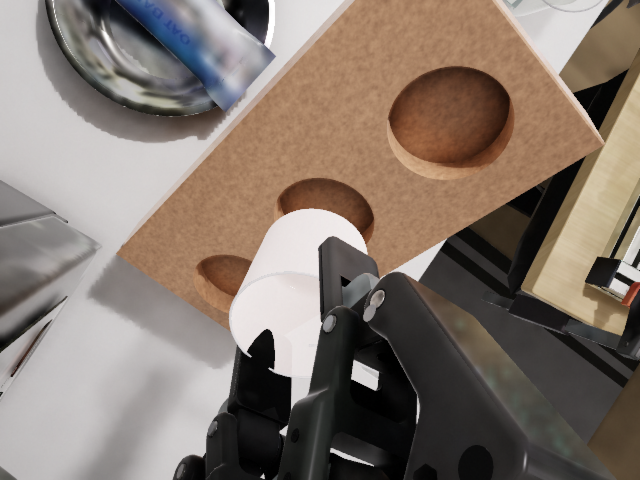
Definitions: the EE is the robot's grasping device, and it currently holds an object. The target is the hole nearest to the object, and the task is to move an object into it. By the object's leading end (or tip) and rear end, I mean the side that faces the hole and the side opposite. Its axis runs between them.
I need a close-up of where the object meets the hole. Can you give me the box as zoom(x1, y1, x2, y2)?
zoom(160, 100, 440, 380)
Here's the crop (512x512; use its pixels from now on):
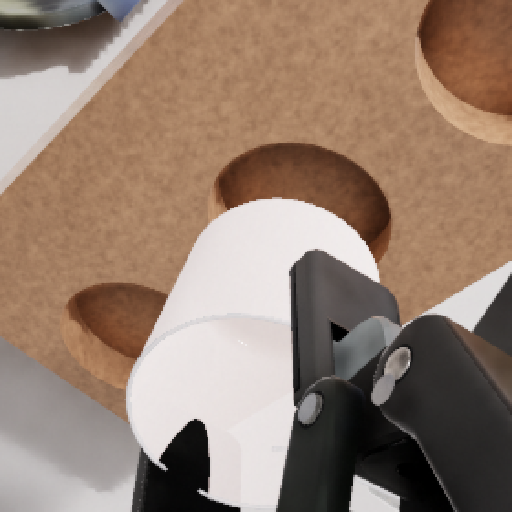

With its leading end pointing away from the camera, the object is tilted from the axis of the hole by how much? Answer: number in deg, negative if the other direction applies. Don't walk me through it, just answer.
8.2

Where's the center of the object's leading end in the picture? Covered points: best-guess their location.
(284, 277)

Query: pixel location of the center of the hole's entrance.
(298, 221)

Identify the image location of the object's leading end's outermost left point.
(194, 255)

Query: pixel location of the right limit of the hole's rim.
(389, 244)

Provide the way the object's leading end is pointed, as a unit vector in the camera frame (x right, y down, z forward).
[0.12, -0.53, 0.84]

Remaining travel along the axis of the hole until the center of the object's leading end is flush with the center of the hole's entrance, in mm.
22 mm

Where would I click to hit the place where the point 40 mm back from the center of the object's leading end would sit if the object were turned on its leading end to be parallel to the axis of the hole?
(250, 410)

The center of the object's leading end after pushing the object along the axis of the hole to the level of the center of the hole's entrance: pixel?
(298, 220)
